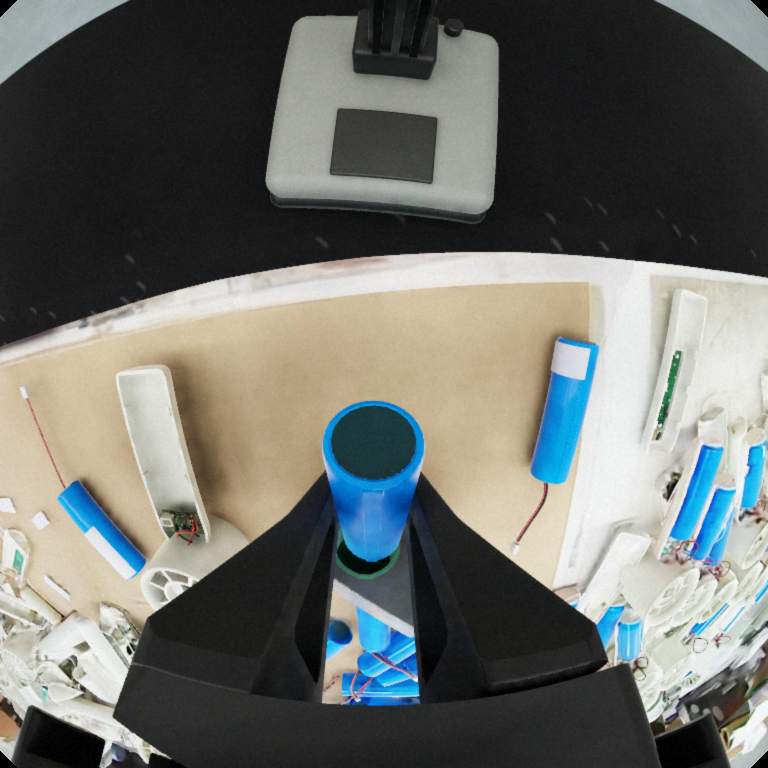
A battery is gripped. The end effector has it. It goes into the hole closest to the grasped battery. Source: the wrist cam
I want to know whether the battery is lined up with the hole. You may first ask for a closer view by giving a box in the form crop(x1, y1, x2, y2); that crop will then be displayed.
crop(300, 430, 480, 610)
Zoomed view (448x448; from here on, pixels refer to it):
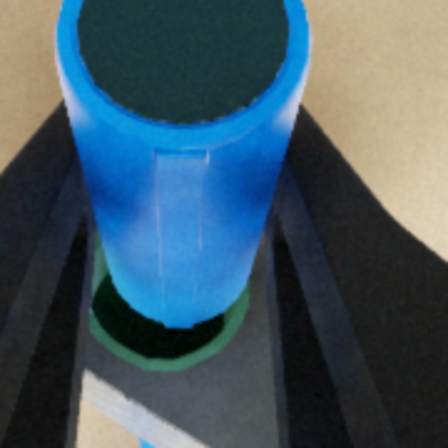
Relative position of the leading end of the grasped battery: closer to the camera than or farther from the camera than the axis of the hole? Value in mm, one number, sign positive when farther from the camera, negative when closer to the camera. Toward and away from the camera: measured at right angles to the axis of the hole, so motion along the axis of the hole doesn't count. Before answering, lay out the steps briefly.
Leading end at [179, 260], hole at [162, 286]
Gap along the axis ≈ 1.4 mm
Pushed straight in, it lands at [179, 263]
Its miss has a component of 26.0 px farther from the camera
Scale that way ≈ 5.98 px/mm
Offset = 26.0 / 5.98 = 4.3 mm
Answer: +4.3
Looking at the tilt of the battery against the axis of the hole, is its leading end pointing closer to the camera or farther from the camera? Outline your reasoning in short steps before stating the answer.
If it were straight, the battery would be seen about 17° from end-on
It's seen about 15° from end-on
Its tail end leans 17 - 15 = 2° closer to the camera, so its leading end points farther from the camera
Answer: farther
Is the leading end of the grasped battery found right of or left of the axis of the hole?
right
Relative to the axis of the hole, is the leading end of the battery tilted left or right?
right
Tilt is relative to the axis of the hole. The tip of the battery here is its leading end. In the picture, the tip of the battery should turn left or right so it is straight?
left
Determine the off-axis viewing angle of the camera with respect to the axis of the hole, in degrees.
15
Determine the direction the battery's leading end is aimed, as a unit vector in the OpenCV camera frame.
[-0.03, 0.62, 0.78]
